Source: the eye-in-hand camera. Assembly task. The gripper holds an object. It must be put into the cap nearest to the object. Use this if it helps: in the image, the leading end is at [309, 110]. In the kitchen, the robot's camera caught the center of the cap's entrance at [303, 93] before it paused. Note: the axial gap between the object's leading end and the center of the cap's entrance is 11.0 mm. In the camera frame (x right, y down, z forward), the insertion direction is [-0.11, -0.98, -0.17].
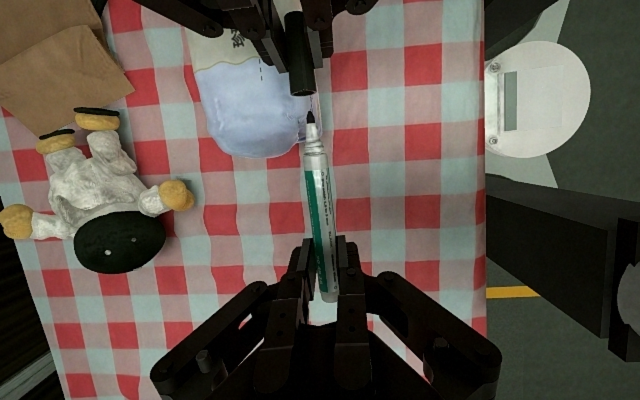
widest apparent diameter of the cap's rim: 21 px
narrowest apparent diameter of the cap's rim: 4 px
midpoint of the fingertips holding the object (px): [325, 254]
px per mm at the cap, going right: 1.6
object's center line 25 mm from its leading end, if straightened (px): [314, 152]
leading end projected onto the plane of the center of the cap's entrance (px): [307, 91]
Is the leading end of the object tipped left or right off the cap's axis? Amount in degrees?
0°
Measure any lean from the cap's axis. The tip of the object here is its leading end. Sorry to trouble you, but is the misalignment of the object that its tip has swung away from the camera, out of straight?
No
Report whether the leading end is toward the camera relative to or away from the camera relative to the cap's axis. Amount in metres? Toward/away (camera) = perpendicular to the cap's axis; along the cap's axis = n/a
Unclear from this view: somewhere between 0.0100 m toward and 0.0020 m away. I'd look again from closer, or from another side.
